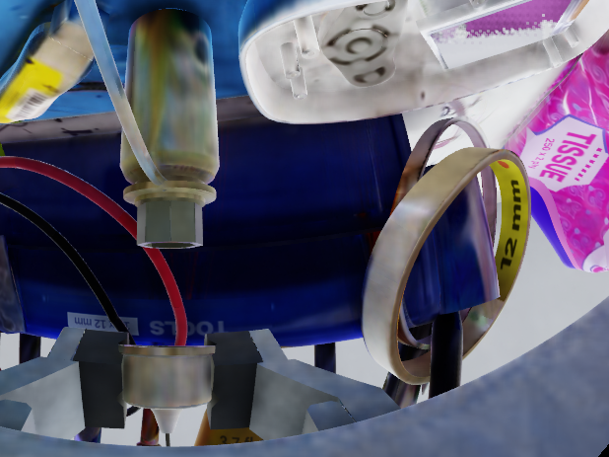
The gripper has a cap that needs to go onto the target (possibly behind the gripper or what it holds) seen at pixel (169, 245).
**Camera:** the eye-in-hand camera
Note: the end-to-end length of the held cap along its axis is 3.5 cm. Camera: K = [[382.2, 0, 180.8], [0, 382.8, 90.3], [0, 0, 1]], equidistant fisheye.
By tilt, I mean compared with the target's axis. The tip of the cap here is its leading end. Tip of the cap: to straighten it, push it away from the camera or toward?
Toward
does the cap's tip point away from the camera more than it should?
yes
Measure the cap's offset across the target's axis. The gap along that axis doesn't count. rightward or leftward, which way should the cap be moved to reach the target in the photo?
rightward
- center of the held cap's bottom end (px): [166, 346]
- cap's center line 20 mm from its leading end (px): [167, 435]
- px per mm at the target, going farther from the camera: 0.5
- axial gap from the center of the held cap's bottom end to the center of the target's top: 22 mm
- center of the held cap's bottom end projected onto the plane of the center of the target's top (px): [166, 246]
